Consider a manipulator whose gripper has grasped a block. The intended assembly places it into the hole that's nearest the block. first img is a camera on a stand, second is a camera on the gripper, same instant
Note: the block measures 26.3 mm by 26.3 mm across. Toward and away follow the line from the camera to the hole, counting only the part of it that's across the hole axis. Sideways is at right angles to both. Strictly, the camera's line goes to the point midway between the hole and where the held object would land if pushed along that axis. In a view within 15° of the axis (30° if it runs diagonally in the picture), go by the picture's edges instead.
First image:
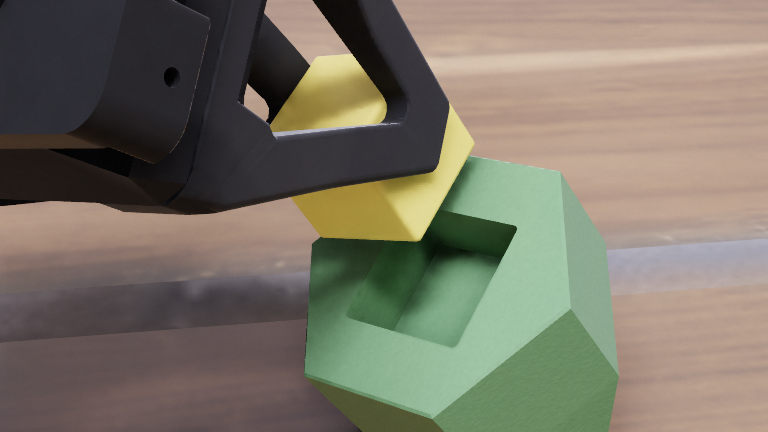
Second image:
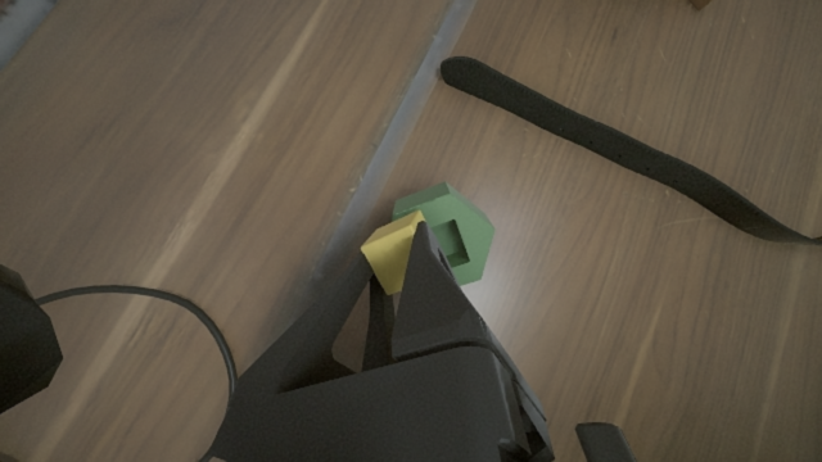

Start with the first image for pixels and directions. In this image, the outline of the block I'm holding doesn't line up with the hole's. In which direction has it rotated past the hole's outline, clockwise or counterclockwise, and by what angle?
Counterclockwise, 6°.

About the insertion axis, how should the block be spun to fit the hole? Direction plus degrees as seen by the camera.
CW 6°

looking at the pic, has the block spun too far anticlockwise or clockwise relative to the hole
anticlockwise

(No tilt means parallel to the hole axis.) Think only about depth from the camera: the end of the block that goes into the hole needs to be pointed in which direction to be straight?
Away from the camera

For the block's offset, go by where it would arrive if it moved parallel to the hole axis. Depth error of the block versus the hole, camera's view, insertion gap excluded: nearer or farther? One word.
farther

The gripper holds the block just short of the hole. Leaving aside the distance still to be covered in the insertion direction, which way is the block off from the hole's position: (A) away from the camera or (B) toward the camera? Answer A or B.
A

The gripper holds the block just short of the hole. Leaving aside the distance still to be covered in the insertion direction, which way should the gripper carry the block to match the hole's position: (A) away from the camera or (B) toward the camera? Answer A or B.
B
